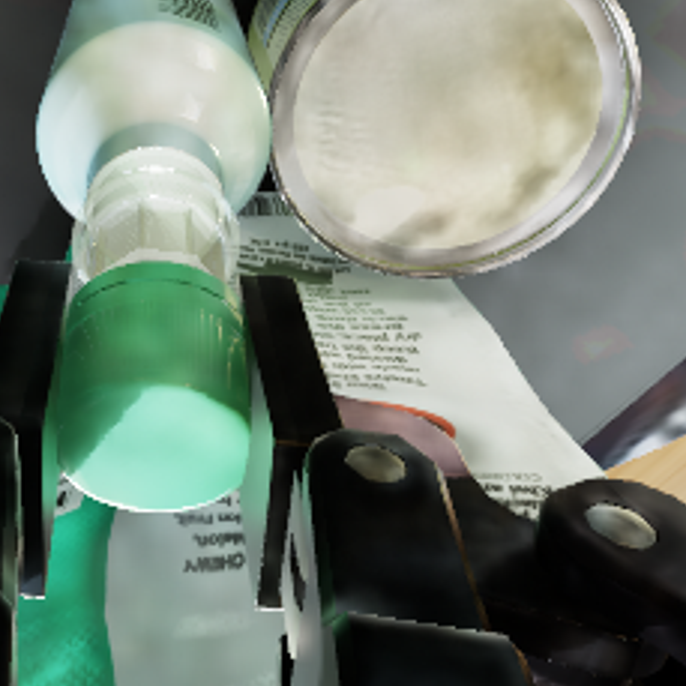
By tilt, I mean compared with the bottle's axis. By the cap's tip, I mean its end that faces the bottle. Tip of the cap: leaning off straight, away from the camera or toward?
Toward

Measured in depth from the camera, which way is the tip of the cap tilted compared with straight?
Toward the camera

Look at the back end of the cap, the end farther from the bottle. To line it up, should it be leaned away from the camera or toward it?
Toward it

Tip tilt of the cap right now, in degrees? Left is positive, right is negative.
-2°

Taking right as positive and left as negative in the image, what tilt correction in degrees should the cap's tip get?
-2°

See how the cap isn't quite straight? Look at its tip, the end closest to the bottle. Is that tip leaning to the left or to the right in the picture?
Right

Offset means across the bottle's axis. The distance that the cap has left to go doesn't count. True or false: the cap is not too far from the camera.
True

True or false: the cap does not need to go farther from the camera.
False
